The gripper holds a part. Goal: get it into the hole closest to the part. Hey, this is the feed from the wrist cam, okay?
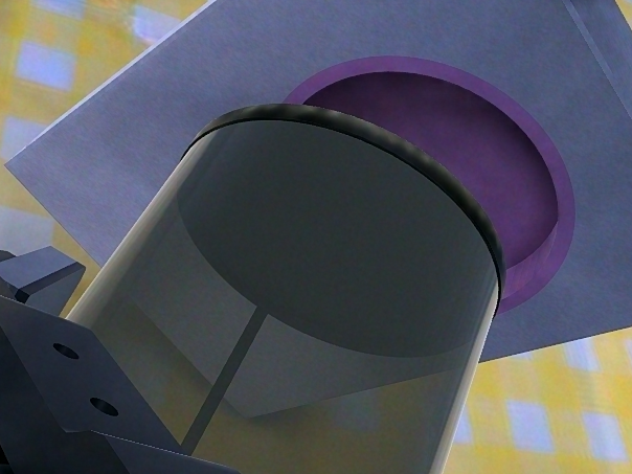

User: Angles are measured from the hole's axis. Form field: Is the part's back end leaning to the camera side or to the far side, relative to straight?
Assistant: The back end leans 10° to the far side.

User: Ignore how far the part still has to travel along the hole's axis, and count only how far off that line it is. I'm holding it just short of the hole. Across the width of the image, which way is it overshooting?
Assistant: To the left.

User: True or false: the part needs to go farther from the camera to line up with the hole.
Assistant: True

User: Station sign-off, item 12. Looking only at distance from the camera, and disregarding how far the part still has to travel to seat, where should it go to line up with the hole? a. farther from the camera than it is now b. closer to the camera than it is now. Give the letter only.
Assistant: a

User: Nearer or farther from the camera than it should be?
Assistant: nearer
